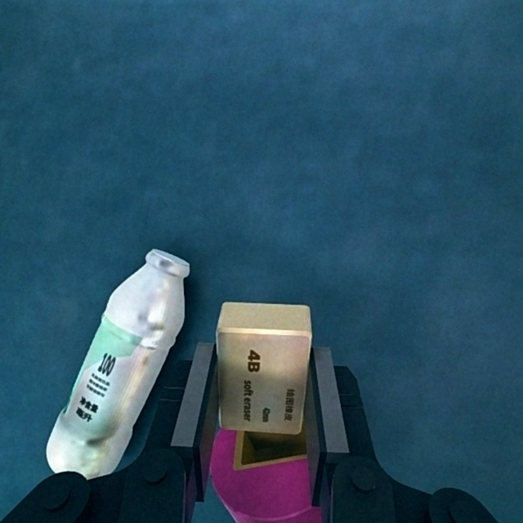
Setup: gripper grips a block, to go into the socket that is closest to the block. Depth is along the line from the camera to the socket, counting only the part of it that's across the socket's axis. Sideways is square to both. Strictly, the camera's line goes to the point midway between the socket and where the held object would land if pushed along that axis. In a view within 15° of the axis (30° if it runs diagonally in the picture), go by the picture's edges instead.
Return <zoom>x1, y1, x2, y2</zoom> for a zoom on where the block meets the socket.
<zoom>110, 273, 360, 523</zoom>
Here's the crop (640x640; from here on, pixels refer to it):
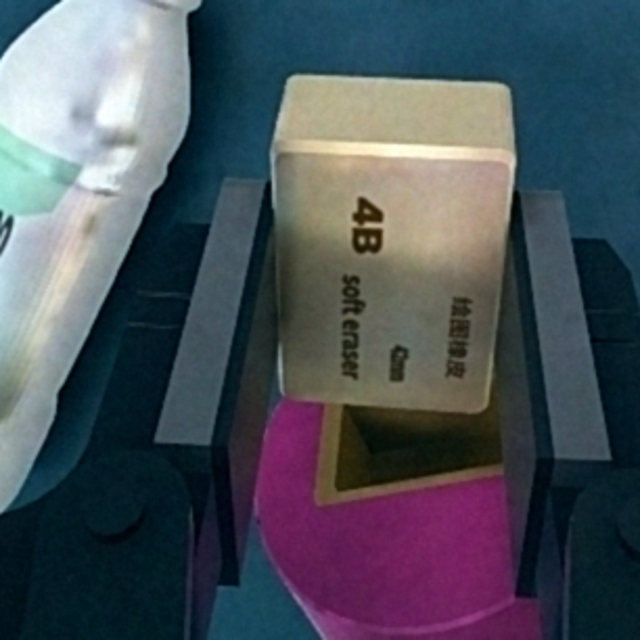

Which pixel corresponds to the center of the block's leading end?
[386, 371]

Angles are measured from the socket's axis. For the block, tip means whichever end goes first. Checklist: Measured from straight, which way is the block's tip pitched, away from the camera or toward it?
The tip is pitched 9° away from the camera.

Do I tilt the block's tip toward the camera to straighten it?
Yes.

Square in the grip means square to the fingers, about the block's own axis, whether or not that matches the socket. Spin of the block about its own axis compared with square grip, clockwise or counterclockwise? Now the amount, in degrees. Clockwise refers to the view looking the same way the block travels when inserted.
clockwise, 1°

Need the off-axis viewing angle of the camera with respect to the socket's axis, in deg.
40°

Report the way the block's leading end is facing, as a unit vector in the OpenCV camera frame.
[-0.01, 0.86, 0.51]

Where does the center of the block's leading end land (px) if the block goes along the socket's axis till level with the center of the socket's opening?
[431, 457]

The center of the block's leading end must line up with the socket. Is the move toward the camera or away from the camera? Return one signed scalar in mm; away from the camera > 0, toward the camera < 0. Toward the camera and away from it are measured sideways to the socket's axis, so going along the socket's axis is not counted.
4.2

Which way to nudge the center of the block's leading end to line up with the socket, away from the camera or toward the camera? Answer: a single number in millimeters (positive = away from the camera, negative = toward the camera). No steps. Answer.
4.2

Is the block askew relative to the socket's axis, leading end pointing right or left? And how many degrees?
left, 18°

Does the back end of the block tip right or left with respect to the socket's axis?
right

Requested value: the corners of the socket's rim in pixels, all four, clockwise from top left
[342, 403], [523, 367], [531, 458], [333, 493]

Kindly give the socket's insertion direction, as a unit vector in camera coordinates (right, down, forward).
[0.34, 0.83, 0.45]

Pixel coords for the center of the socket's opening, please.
[431, 429]

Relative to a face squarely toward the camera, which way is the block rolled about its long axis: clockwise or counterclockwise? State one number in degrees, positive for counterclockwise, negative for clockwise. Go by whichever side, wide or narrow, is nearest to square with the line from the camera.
-2

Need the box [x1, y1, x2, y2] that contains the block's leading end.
[280, 327, 487, 418]

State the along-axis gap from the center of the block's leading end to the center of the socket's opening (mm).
18.9 mm

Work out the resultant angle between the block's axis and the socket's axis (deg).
20°
